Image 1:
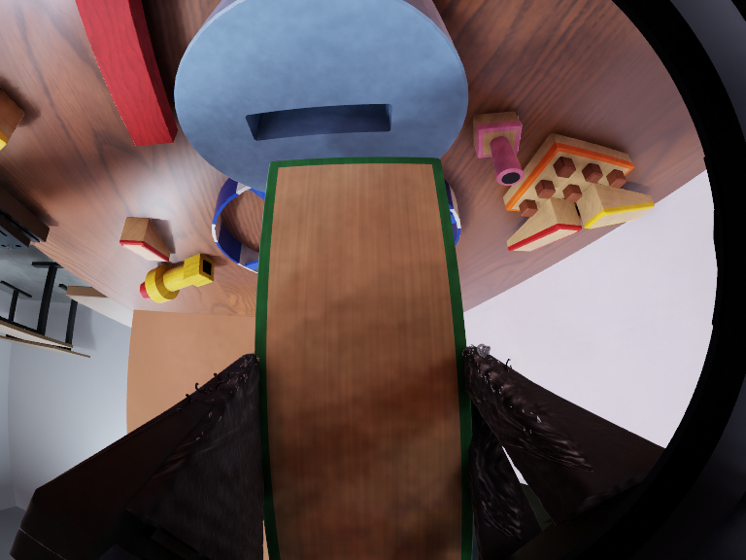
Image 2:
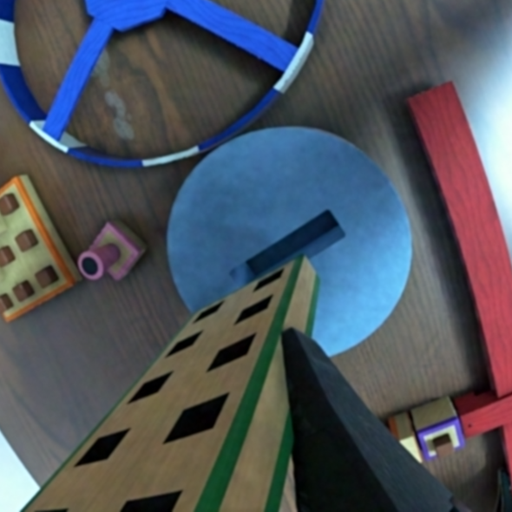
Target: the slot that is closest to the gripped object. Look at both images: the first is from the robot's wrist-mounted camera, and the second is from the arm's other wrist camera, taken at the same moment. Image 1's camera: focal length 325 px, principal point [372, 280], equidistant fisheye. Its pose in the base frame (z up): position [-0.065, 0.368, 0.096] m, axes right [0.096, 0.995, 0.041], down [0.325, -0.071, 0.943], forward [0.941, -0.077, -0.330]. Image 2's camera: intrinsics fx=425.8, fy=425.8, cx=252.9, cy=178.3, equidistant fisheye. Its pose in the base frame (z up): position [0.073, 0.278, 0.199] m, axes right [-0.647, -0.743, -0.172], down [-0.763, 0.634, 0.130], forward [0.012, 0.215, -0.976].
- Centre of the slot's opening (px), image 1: [318, 121]
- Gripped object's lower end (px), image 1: [355, 168]
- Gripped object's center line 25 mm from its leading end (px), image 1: [356, 225]
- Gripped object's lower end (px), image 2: [254, 298]
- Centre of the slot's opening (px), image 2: [285, 254]
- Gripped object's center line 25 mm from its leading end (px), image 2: [243, 319]
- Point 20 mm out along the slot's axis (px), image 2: [281, 267]
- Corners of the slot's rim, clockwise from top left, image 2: [227, 272], [328, 208], [347, 235], [246, 297]
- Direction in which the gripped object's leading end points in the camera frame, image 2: [0.20, -0.10, 0.98]
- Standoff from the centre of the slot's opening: 32 mm
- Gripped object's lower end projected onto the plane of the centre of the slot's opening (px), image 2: [264, 275]
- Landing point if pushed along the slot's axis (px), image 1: [354, 113]

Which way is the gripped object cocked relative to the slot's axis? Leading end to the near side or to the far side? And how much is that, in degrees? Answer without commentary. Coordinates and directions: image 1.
2 degrees to the near side

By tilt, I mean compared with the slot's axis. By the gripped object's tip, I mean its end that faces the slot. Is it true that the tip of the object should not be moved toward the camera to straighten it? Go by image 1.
Yes

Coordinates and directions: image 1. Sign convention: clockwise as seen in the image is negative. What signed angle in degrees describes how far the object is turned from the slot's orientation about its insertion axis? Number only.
-2

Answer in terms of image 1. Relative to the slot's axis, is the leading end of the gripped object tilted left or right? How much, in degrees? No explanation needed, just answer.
0 degrees

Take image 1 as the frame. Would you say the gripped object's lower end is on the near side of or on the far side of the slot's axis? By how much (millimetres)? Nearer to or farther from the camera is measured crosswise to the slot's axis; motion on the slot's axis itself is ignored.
5 mm to the near side

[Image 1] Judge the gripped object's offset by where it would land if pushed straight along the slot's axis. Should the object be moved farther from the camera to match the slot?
Yes

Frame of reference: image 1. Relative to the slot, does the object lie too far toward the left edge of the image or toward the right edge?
It lies too far toward the right edge.

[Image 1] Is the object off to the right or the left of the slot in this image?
The right

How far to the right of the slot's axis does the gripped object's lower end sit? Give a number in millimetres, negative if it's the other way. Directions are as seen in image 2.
-7

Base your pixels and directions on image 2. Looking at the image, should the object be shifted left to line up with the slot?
No
